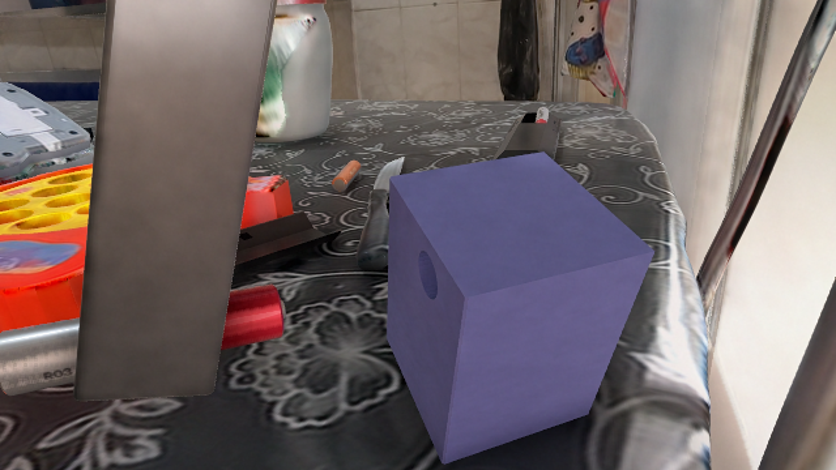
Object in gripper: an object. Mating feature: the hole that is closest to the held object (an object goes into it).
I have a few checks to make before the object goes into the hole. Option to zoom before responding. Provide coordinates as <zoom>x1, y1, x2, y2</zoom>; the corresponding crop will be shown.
<zoom>170, 120, 500, 450</zoom>
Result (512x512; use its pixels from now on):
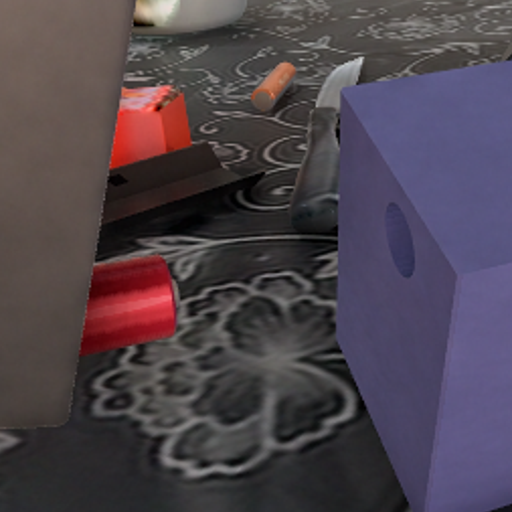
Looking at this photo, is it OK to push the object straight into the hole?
No. Tilt the object's back end 6° further from the camera, pivoting on its leading end. Shift the object 5 mm further from the camera. Then push it straight in.
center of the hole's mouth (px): (399, 240)
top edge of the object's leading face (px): (169, 251)
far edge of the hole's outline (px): (388, 243)
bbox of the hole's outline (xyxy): [385, 202, 414, 278]
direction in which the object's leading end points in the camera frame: [0.90, -0.14, 0.41]
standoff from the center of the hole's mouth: 31 mm
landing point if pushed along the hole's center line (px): (410, 239)
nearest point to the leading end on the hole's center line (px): (174, 291)
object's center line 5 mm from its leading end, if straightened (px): (135, 302)
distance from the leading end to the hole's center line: 5 mm
